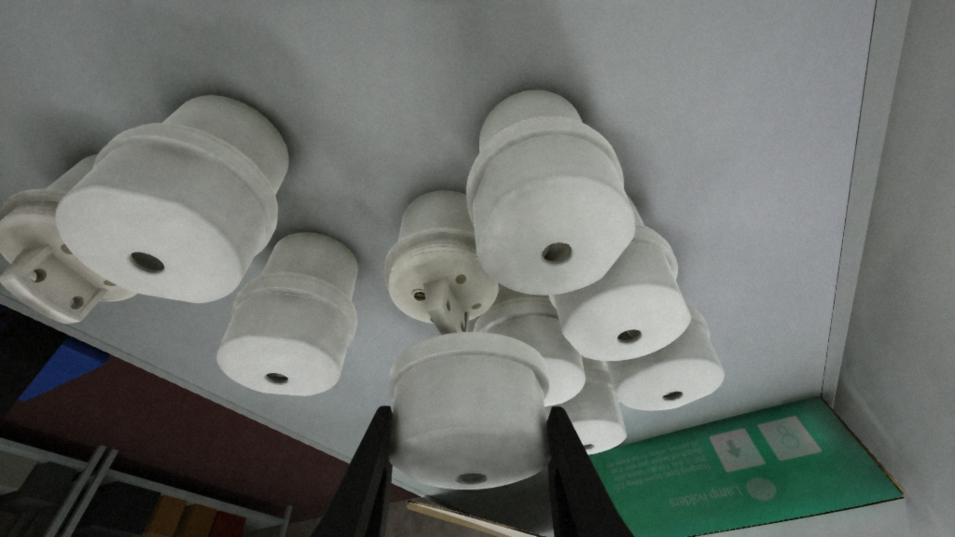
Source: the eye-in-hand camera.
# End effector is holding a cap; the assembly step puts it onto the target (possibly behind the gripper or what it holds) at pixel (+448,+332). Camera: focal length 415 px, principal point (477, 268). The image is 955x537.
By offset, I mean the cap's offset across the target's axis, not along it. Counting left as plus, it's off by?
-7.3 mm

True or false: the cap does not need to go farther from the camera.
False

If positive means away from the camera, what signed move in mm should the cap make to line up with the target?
+1.1 mm

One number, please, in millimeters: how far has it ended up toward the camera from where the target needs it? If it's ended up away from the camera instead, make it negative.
+1.1 mm
